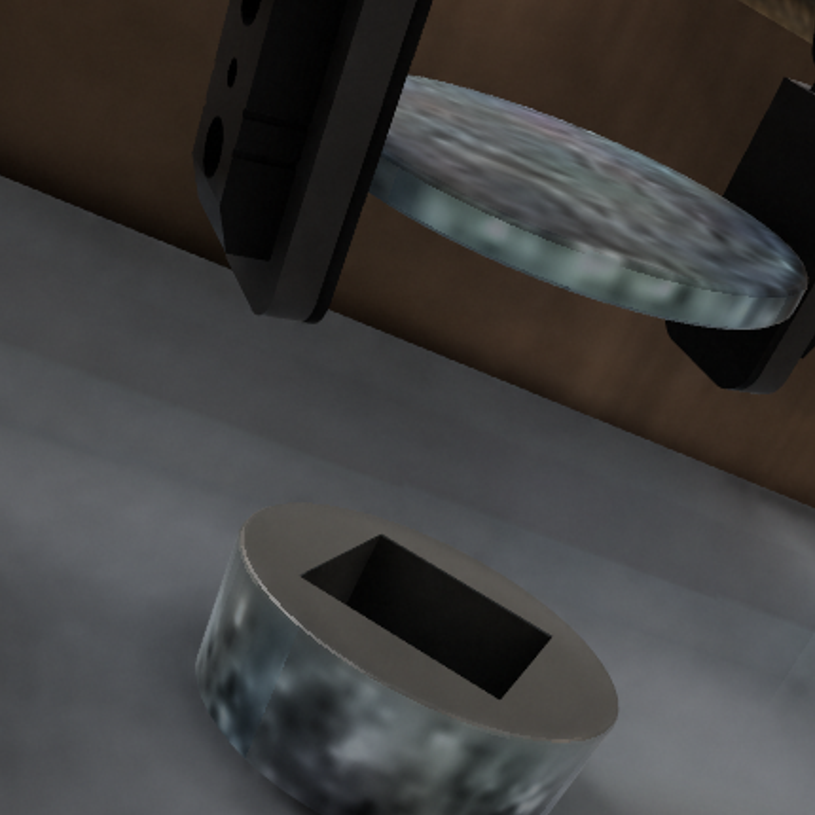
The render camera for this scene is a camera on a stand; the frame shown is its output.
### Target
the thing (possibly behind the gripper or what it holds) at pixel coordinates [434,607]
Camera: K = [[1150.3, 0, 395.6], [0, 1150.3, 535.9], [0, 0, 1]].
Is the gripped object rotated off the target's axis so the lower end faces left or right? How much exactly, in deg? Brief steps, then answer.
Lower end at (551,206)
10 mm back along its center line: (583,128)
If it were straight, that would be at (589,130)
The difference has a component of 5.1 px left
At about 8.2 px/mm, that's 5.1 / 8.2 = 0.6 mm
Its back end leans asin(0.6 / 10) = 3° that way, so its lower end points right
=> 3° right
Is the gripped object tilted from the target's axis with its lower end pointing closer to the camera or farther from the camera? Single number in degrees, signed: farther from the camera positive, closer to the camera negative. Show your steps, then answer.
If it were straight, the gripped object would be seen about 89° from end-on
It's seen about 77° from end-on
Its back end leans 89 - 77 = 12° closer to the camera, so its lower end points farther from the camera
=> 12
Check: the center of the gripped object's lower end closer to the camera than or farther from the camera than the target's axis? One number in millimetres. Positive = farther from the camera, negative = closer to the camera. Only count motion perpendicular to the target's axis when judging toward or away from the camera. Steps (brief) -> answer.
Lower end at (551,206), target at (434,607)
Gap along the axis ≈ 57.0 mm
Pushed straight on, it lands at (363,585)
Its miss has a component of 12.2 px closer to the camera
Scale that way ≈ 2.55 px/mm
Offset = 12.2 / 2.55 = 4.8 mm
=> -4.8
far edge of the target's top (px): (459,547)
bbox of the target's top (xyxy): [240, 499, 621, 740]
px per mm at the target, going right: 6.9
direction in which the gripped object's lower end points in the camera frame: [-0.32, 0.80, 0.51]
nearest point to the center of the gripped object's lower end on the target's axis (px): (626,243)
